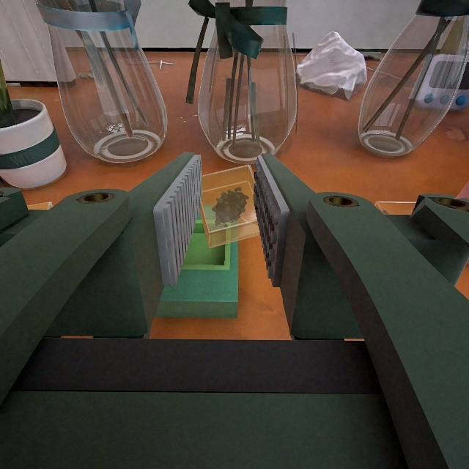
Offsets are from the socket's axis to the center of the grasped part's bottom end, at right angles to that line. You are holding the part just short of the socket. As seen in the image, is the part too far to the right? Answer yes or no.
Yes
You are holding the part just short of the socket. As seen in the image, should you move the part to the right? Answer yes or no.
No
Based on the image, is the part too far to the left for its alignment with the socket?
No
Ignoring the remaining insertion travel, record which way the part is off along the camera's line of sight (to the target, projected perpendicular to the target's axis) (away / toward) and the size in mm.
Toward, 6.4 mm
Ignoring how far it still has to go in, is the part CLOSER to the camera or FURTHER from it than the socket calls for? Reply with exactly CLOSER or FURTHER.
CLOSER
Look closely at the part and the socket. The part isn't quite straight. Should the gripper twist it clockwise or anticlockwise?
clockwise
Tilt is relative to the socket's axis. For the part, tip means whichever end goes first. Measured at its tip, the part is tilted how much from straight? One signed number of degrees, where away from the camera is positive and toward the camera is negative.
+20.0°
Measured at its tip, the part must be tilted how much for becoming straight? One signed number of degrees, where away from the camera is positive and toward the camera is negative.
-20.0°
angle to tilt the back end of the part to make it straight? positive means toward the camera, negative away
-20.0°
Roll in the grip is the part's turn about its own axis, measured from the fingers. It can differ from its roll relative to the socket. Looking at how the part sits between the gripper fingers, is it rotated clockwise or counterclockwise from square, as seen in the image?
Counterclockwise
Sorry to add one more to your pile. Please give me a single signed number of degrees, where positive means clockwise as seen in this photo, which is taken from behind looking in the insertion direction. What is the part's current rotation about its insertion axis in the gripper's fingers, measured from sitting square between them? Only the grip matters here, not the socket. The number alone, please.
-16.4
